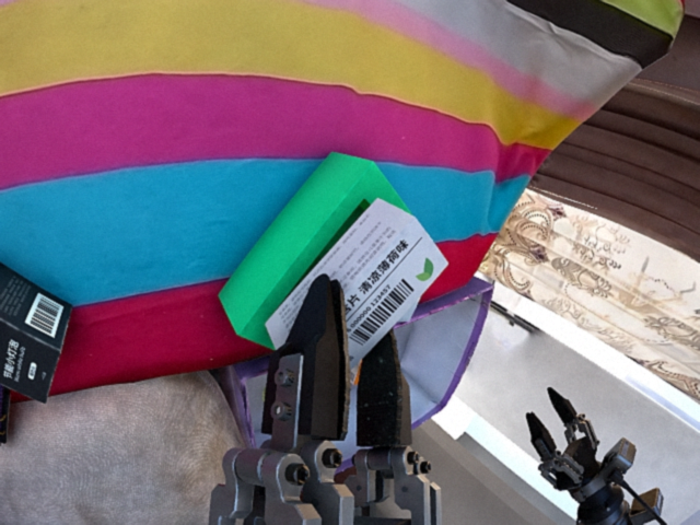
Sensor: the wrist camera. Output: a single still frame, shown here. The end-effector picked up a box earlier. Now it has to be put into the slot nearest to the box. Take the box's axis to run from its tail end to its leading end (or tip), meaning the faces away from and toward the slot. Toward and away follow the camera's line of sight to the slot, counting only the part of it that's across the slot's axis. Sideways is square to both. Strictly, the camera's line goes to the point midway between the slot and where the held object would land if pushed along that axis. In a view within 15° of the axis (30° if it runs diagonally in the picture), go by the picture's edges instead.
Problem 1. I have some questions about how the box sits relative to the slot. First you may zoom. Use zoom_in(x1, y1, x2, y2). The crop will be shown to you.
zoom_in(150, 160, 460, 470)
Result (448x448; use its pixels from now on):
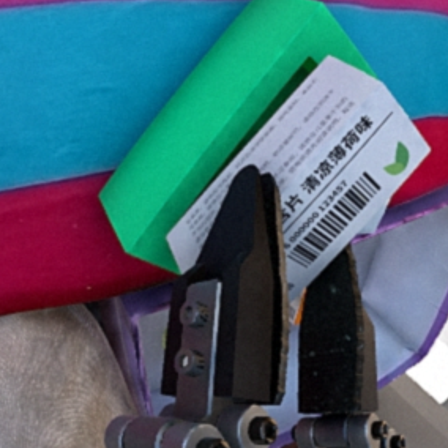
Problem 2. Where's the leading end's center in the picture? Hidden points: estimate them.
(278, 173)
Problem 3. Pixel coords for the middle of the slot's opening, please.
(270, 165)
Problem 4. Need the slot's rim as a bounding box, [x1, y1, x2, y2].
[171, 54, 355, 261]
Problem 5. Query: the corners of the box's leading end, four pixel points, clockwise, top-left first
(327, 53), (379, 116), (237, 273), (164, 235)
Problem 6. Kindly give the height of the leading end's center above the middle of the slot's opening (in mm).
14.6 mm
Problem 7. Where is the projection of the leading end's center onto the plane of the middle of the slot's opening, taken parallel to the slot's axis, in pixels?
(254, 154)
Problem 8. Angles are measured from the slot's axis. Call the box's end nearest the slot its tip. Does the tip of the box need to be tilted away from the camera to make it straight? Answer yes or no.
no
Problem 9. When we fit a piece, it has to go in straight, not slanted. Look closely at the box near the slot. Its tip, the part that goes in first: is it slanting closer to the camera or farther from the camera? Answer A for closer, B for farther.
B
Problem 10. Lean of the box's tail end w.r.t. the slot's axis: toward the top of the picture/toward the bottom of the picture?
Down
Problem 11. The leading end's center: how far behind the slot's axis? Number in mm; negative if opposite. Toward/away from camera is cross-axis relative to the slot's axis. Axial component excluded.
-8.8
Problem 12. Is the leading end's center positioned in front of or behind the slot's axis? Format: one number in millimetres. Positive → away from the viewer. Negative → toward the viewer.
-8.8
